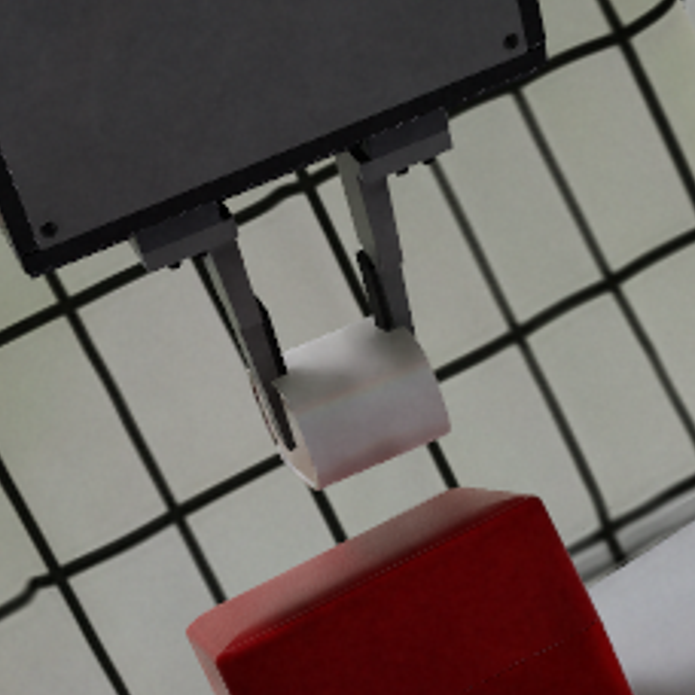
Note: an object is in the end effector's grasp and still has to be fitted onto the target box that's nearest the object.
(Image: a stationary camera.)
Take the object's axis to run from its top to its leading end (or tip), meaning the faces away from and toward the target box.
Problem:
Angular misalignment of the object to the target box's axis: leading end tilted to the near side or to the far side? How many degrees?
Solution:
Far side, 9 degrees

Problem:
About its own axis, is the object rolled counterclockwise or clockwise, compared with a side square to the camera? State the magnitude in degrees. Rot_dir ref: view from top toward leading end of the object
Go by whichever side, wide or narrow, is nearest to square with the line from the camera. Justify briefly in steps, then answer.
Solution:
Across its leading end, its midline runs from [303, 482] to [430, 427]
Square to the camera, that would run from [301, 479] to [432, 429]
So it's rolled about 9° counterclockwise
So: Counterclockwise, 9 degrees

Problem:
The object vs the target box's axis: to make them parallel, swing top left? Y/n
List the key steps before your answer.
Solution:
Leading end at [367, 454]
30 mm back along its center line: [332, 362]
If it were straight, that would be at [323, 364]
The difference has a component of 8.4 px right
At about 3.36 px/mm, that's 8.4 / 3.36 = 2.5 mm
Its top leans asin(2.5 / 30) = 5° that way, so its leading end points left
So: Yes

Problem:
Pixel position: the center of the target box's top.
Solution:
[345, 555]

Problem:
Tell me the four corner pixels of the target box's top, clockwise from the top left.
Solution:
[203, 608], [443, 488], [504, 495], [233, 633]

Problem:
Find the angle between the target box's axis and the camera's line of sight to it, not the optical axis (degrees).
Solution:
83 degrees

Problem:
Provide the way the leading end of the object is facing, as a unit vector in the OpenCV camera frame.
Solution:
[0.34, 0.87, 0.35]

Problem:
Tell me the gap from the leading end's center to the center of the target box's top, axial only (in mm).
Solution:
22.5 mm

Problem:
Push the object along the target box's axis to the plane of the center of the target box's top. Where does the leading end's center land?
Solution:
[399, 521]

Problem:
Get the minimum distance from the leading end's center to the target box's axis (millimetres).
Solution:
25.8 mm
